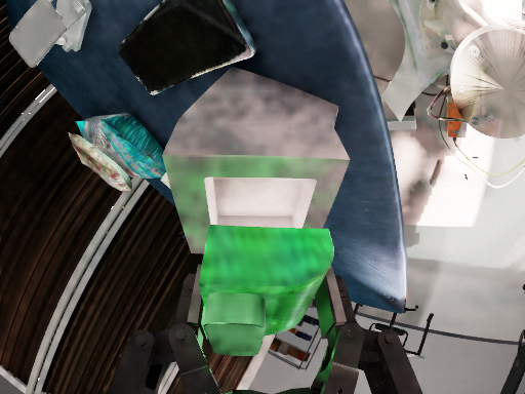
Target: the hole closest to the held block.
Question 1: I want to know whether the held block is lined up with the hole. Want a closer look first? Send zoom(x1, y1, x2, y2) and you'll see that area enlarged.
zoom(90, 84, 400, 394)
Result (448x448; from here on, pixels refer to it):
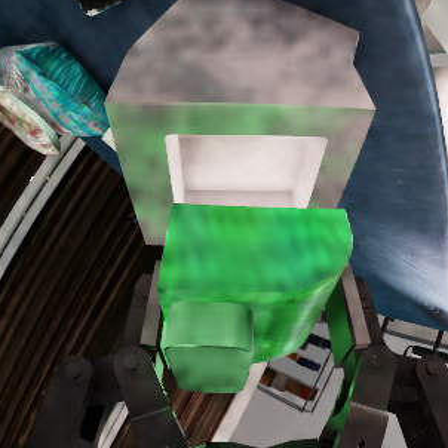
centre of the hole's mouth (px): (243, 192)
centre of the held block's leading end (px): (252, 260)
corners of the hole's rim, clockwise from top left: (164, 133), (329, 137), (298, 232), (179, 231)
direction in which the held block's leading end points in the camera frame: [-0.02, -0.63, 0.77]
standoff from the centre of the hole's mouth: 33 mm
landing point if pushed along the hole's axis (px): (249, 197)
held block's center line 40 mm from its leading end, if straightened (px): (257, 355)

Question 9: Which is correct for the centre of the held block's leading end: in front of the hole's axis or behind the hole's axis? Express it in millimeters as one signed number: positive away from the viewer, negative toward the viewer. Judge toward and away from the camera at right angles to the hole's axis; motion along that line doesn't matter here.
4

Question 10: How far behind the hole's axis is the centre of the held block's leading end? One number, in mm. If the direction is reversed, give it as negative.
4

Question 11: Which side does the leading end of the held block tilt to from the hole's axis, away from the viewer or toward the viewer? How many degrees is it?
away, 8 deg

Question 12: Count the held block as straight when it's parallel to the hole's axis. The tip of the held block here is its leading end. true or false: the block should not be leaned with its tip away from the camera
true

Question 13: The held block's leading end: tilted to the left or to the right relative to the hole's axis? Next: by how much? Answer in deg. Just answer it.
right, 1 deg

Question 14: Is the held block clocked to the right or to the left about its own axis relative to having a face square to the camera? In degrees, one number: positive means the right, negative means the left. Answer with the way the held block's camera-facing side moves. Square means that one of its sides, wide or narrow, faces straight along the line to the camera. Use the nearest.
6
